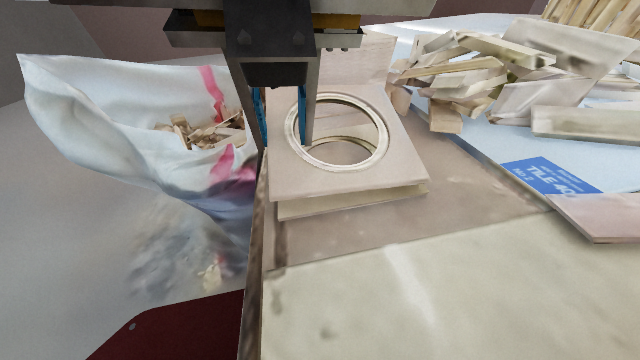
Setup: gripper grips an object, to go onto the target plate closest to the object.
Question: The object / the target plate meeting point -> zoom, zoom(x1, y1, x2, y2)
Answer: zoom(260, 0, 580, 320)
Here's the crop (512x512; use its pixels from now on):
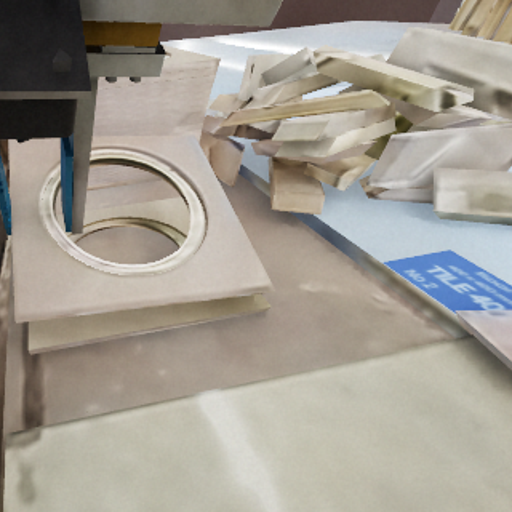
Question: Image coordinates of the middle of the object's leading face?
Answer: (123, 210)
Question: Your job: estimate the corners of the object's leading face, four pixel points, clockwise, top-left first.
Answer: (8, 144), (190, 139), (269, 293), (16, 324)
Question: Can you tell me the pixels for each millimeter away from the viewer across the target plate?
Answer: 0.9
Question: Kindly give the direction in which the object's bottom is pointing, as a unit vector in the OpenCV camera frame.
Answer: [-0.09, 0.50, 0.86]
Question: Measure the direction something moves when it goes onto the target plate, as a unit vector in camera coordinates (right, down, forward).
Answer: [0.07, 0.72, 0.69]
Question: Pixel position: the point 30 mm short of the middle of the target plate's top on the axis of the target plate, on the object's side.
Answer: (124, 212)
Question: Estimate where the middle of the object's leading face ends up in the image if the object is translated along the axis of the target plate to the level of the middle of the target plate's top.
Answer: (123, 254)
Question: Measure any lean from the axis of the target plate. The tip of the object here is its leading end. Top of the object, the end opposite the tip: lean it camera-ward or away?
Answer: Away
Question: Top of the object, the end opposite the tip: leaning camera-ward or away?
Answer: Camera-ward
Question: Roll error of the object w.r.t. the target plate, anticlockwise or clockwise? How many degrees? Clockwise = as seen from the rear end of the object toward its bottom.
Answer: 0°
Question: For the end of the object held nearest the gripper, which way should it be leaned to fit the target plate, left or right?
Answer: left
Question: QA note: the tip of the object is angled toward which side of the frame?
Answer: Left
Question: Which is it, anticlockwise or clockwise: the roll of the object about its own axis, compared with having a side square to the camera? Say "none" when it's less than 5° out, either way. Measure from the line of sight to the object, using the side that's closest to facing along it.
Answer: anticlockwise
